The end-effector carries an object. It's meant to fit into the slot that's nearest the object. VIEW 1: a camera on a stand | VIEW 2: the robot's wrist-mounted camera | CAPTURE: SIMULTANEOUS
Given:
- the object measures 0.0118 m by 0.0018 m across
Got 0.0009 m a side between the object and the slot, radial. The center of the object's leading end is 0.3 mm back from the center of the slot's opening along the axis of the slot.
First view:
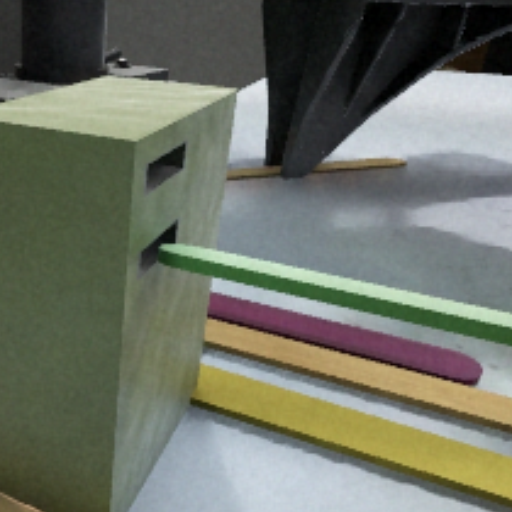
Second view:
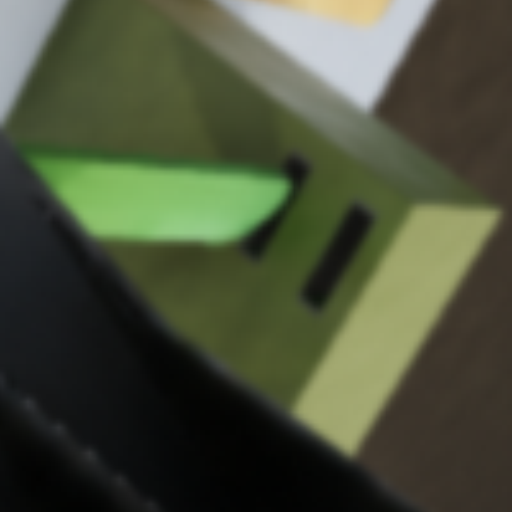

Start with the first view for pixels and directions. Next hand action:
Roll the object 16.3° anticlockwise, as seen from its tail end. Then slide it straight in.
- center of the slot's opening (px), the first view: (159, 247)
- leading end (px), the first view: (161, 251)
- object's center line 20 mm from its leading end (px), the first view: (318, 285)
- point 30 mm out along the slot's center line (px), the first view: (409, 302)
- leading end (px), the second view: (268, 207)
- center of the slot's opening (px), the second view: (274, 207)
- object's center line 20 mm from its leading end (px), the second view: (174, 199)
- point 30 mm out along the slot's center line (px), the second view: (121, 200)
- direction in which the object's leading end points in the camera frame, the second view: [0.51, 0.07, 0.86]
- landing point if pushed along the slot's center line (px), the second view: (269, 207)
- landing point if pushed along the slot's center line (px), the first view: (160, 250)
